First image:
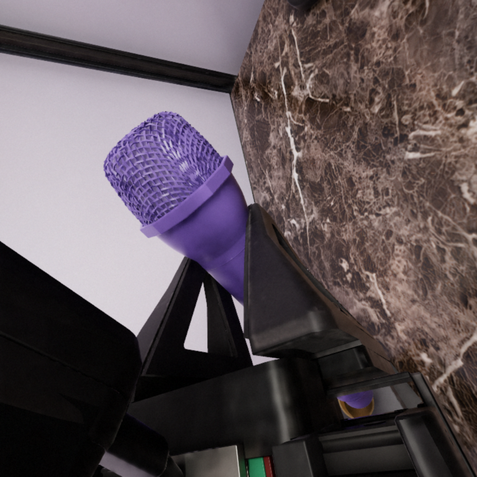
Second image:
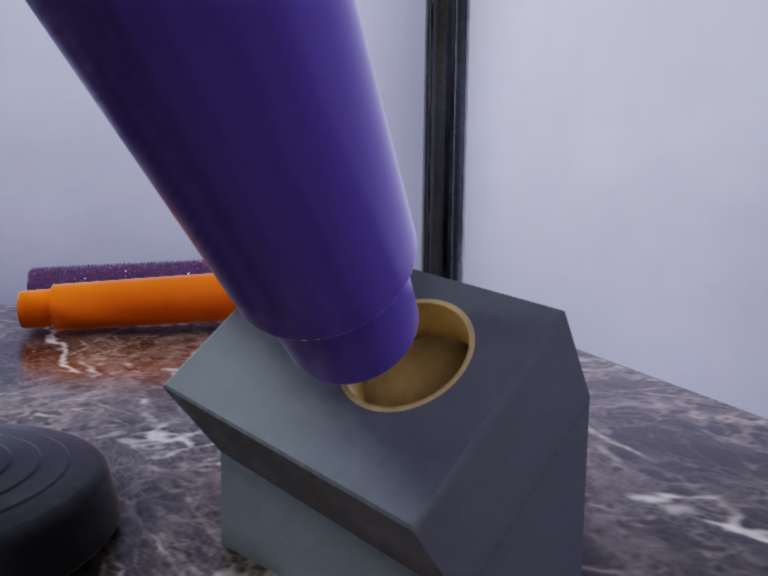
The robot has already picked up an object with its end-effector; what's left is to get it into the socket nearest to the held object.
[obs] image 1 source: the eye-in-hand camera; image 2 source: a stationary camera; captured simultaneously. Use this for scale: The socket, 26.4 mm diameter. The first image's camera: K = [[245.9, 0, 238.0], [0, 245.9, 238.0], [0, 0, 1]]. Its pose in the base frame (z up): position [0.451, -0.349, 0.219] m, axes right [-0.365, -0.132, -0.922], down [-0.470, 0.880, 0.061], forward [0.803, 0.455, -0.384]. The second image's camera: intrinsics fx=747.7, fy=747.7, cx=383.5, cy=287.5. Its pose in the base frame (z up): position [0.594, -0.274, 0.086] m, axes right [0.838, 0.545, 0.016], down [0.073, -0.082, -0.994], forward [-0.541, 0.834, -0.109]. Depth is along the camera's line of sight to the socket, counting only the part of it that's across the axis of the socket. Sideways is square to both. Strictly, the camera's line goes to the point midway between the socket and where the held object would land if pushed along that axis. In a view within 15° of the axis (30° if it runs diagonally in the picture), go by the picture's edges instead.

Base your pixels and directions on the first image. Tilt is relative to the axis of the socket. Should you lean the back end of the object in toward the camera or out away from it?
toward
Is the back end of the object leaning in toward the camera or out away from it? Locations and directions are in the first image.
away
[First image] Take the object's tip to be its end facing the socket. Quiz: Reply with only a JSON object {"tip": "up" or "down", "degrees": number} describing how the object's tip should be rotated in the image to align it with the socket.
{"tip": "up", "degrees": 11.2}
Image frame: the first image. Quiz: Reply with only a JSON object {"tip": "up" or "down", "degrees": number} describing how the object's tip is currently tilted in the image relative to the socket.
{"tip": "down", "degrees": 11.2}
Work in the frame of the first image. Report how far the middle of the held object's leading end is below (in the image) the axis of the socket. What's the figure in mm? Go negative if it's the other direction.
-5.9
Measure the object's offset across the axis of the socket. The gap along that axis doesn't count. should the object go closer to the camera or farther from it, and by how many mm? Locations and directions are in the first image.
farther from the camera, 4.7 mm
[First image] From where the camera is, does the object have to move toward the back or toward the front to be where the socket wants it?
back
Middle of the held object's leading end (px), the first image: (357, 391)
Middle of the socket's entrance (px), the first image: (355, 399)
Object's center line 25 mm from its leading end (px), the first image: (344, 376)
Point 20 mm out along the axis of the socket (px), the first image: (347, 395)
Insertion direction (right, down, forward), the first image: [0.60, 0.54, 0.59]
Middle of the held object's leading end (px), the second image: (353, 327)
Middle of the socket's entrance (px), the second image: (405, 352)
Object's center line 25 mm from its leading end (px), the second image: (314, 241)
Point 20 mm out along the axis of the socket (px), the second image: (368, 282)
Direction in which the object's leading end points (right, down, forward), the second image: [0.21, 0.57, 0.79]
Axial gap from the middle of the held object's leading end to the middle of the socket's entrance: 16.0 mm
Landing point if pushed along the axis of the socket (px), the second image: (384, 380)
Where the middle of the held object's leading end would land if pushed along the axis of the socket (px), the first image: (363, 394)
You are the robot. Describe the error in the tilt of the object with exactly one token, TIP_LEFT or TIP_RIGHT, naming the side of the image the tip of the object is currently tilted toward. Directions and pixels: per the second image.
TIP_LEFT
